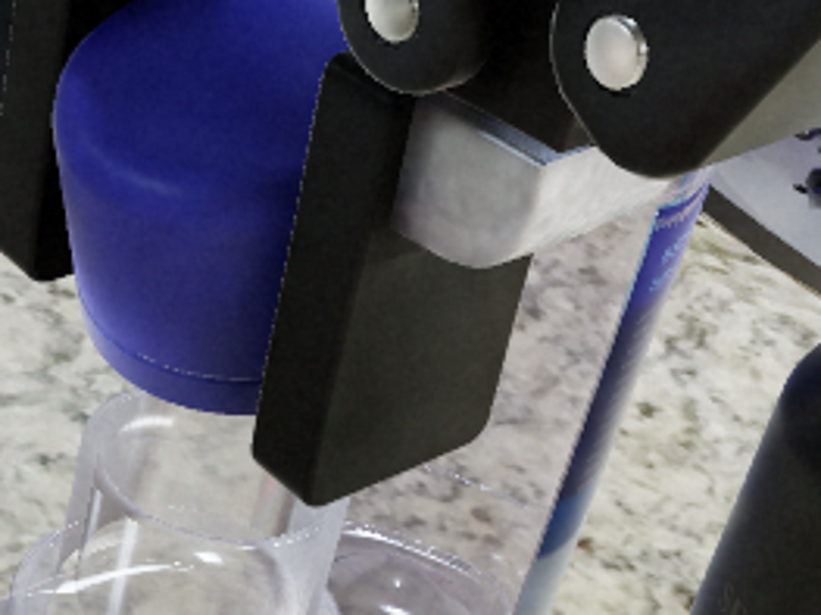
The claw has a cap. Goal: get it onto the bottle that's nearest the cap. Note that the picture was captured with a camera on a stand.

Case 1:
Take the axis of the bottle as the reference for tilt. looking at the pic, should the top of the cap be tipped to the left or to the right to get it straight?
right
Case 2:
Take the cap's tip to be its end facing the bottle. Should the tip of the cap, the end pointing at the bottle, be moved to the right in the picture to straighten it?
No
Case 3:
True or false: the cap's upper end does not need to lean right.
false
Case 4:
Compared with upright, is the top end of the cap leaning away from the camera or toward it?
toward
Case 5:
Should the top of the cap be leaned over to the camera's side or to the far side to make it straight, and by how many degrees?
To the far side, 15 degrees.
